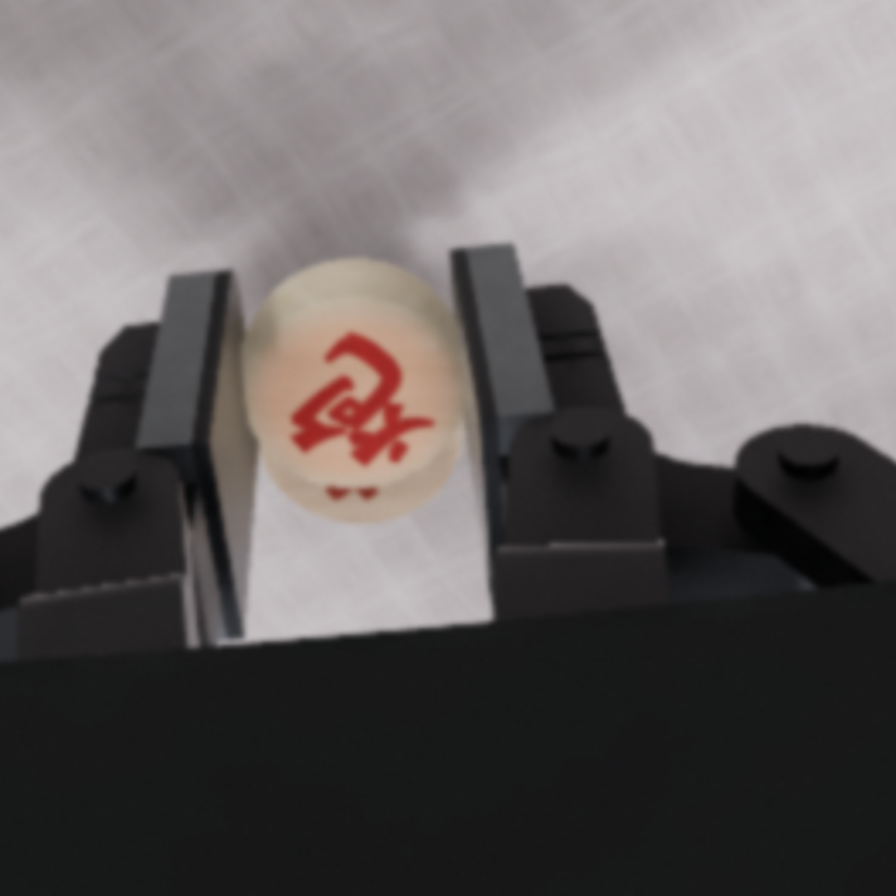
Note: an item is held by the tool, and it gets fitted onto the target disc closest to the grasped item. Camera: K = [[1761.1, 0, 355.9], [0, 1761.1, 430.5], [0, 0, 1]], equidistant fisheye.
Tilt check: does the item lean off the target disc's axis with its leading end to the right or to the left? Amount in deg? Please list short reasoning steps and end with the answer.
Leading end at (353, 349)
10 mm back along its center line: (354, 396)
If it were straight, that would be at (348, 396)
The difference has a component of 5.9 px to the right
At about 9.59 px/mm, that's 5.9 / 9.59 = 0.6 mm
Its rear end leans asin(0.6 / 10) = 3° that way, so its leading end points to the left
So: 3° left

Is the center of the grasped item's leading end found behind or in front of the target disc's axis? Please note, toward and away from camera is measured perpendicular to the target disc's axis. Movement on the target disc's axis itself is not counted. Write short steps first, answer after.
Leading end at (353, 349), target disc at (358, 445)
Gap along the axis ≈ 3.2 mm
Pushed straight on, it lands at (354, 335)
Its miss has a component of 109.5 px toward the viewer
Scale that way ≈ 7.64 px/mm
Offset = 109.5 / 7.64 = 14.3 mm
So: in front

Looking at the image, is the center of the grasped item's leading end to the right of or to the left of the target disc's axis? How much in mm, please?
1.5 mm left
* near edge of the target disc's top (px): (366, 357)
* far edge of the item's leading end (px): (345, 440)
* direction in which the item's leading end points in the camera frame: [-0.02, -0.53, 0.85]
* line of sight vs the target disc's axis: 32°
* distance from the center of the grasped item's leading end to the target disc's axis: 14.4 mm
